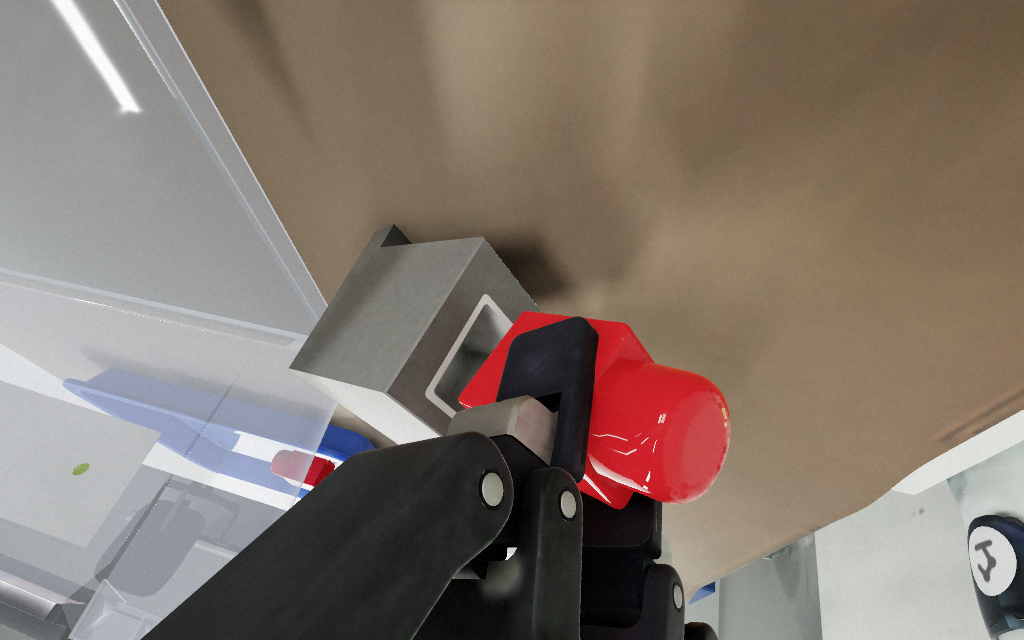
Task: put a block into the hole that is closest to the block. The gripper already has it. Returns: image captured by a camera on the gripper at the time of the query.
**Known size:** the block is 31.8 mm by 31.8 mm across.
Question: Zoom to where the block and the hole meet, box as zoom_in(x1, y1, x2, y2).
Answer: zoom_in(330, 90, 850, 610)
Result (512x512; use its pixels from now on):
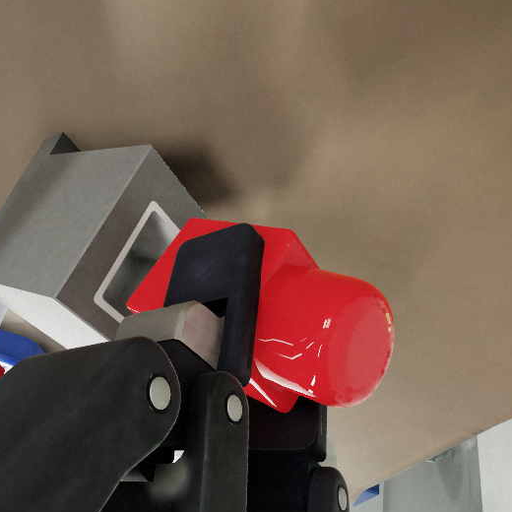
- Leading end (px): [190, 292]
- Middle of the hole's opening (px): [158, 280]
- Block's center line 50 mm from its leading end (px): [338, 339]
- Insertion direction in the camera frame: [-0.73, -0.04, 0.68]
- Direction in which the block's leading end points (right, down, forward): [-0.60, -0.09, 0.80]
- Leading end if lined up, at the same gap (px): [200, 287]
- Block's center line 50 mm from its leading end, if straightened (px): [360, 322]
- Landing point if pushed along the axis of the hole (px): [149, 284]
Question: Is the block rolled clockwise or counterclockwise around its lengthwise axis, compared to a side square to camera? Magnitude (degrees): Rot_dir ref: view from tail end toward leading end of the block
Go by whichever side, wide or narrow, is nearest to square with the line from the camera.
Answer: Clockwise, 22.7°
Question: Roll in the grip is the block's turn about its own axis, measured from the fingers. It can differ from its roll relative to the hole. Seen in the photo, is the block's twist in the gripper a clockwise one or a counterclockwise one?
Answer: It's a clockwise twist.
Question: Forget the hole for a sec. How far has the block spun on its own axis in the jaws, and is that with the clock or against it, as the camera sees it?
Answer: 1.7 degrees with the clock
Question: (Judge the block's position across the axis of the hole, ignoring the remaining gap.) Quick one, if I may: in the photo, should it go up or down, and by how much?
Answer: Up, 1.8 mm
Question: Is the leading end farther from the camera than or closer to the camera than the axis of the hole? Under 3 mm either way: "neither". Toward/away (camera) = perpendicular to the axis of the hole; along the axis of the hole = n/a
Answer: Closer
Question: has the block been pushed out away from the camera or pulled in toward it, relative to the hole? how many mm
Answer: pulled in toward the camera, 3.7 mm
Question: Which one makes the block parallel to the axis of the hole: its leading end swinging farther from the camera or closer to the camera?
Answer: Closer
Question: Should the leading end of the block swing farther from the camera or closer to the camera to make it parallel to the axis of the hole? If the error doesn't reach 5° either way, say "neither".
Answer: Closer
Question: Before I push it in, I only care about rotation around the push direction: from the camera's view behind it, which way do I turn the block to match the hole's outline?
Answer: Counterclockwise
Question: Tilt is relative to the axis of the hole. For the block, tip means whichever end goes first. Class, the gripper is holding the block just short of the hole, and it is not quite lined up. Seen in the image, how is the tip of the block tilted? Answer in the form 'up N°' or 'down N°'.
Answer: up 4.8°
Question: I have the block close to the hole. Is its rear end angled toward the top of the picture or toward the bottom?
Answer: Bottom
